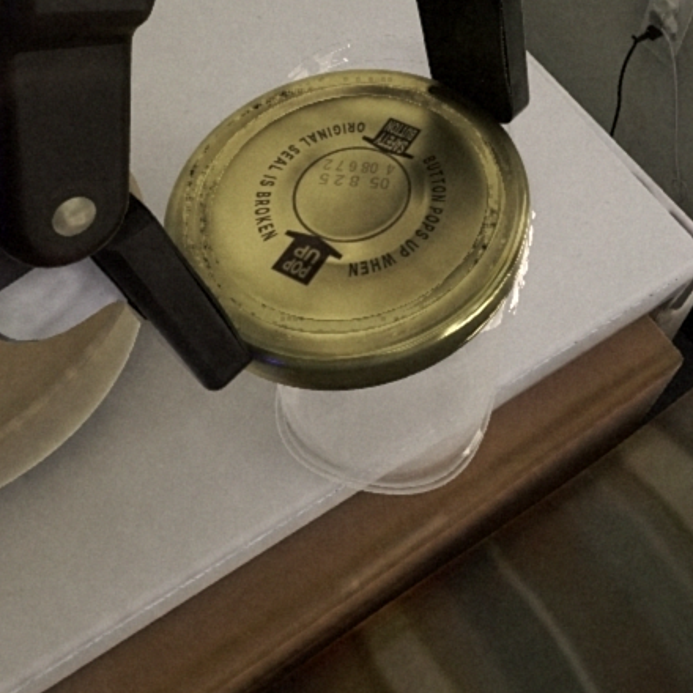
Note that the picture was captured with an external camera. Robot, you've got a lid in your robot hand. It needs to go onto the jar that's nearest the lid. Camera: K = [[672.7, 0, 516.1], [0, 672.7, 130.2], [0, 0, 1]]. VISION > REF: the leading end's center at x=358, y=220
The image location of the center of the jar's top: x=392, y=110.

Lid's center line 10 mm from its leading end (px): x=352, y=190
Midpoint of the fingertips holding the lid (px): x=372, y=225
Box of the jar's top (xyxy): [264, 33, 511, 207]
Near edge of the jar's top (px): x=397, y=208
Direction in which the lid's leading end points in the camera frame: [-0.06, 0.65, 0.76]
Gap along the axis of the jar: 0.4 cm
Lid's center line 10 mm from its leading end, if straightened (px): x=356, y=188
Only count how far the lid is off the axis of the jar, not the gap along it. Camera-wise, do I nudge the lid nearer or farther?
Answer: farther
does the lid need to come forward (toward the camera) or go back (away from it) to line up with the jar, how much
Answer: back, 35 mm
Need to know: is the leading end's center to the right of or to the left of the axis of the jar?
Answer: Left
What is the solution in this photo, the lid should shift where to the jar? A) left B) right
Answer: B
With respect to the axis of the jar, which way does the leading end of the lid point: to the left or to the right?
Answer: Right
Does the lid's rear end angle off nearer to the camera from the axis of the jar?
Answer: Yes
